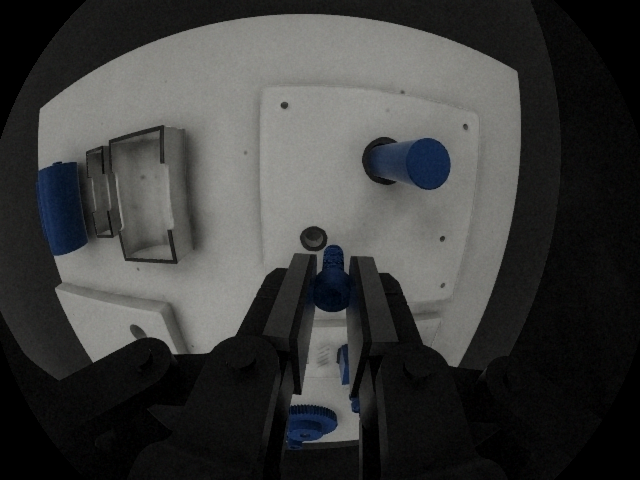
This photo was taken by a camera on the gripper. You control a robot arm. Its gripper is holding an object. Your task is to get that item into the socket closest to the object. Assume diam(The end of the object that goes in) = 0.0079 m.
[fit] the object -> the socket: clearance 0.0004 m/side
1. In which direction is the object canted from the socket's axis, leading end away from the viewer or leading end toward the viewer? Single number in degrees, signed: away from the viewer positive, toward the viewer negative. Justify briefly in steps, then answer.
If it were straight, the object would be seen about 24° from end-on
It's seen about 29° from end-on
Its tail end leans 29 - 24 = 5° away from the viewer, so its leading end points toward the viewer
Answer: -5

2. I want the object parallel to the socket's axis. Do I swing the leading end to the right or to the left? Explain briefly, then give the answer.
Leading end at (333, 253)
20 mm back along its center line: (332, 283)
If it were straight, that would be at (339, 277)
The difference has a component of 7.9 px to the left
At about 3.05 px/mm, that's 7.9 / 3.05 = 2.6 mm
Its tail end leans asin(2.6 / 20) = 7° that way, so its leading end points to the right
Answer: left

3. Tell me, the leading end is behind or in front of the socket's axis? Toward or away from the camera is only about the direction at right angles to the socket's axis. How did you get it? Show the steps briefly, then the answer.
Leading end at (333, 253), socket at (313, 239)
Gap along the axis ≈ 16.9 mm
Pushed straight in, it lands at (330, 239)
Its miss has a component of 3.0 px away from the viewer
Scale that way ≈ 2.0 px/mm
Offset = 3.0 / 2.0 = 1.5 mm
Answer: behind
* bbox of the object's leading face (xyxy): [323, 244, 343, 261]
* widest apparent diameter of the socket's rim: 19 px
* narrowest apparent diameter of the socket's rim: 17 px
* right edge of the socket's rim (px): (323, 237)
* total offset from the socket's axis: 7.6 mm
